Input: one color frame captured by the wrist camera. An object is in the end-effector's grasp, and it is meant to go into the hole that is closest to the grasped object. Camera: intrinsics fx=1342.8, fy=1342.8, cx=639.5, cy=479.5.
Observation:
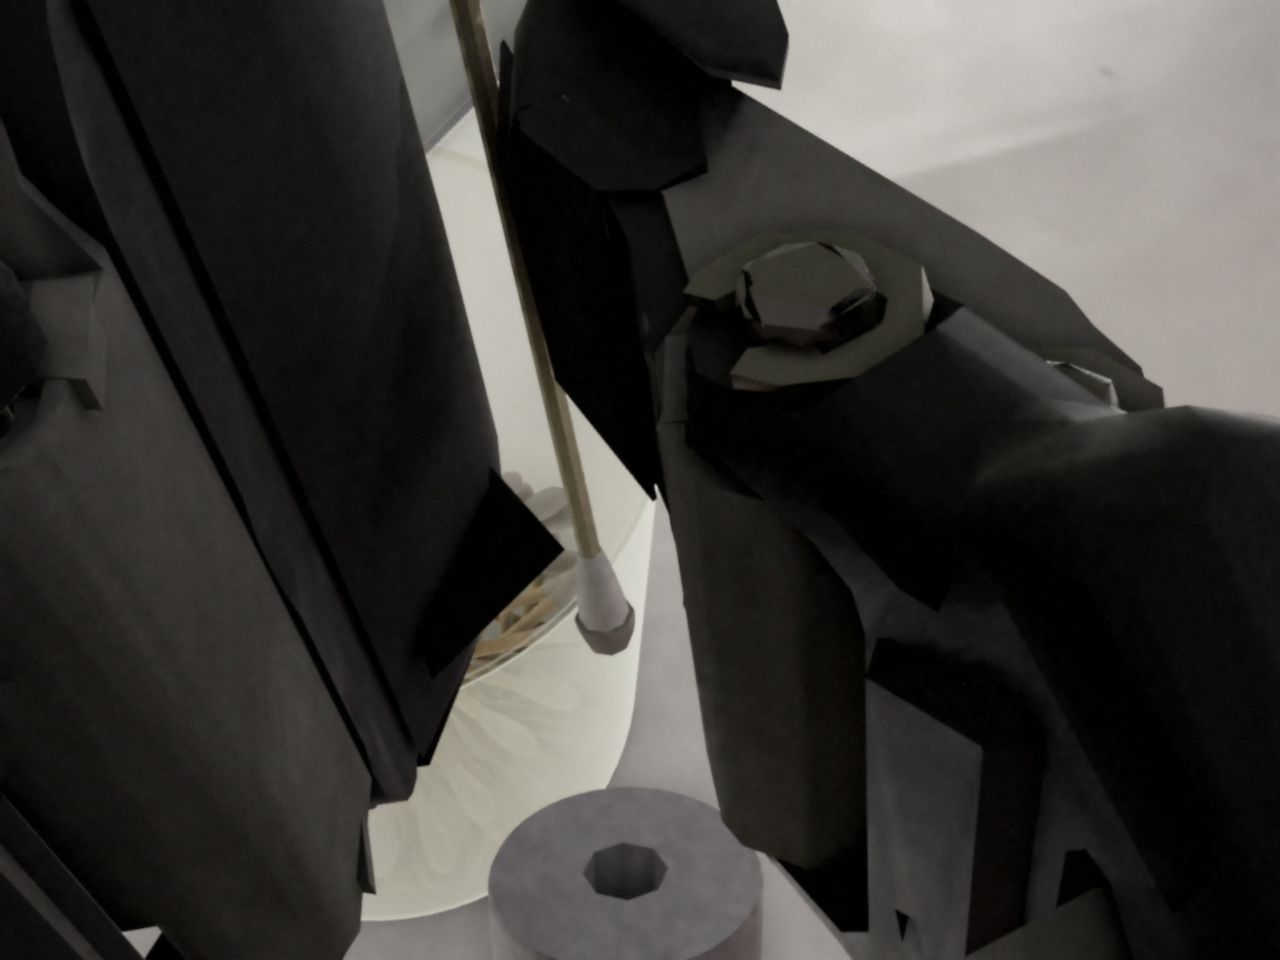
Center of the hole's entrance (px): (625, 870)
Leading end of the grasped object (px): (611, 647)
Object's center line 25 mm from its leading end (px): (566, 449)
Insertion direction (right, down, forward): [0.02, 0.91, 0.41]
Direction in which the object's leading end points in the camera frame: [0.14, 0.76, 0.64]
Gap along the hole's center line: 24 mm
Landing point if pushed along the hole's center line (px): (617, 844)

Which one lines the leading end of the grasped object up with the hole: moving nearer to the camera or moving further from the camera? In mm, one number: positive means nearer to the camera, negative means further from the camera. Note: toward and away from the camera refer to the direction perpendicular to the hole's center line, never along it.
+4

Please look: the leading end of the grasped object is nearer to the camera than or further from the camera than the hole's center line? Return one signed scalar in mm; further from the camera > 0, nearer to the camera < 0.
+4

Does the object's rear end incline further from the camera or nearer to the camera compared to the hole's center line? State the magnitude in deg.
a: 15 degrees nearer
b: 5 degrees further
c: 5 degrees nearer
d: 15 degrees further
a

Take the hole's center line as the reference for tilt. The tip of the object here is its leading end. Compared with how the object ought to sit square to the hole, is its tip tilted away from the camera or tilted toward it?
Away from the camera

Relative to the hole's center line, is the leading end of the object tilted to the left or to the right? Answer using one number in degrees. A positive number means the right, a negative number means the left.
+8

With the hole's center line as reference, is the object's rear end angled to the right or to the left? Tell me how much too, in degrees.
8 degrees left
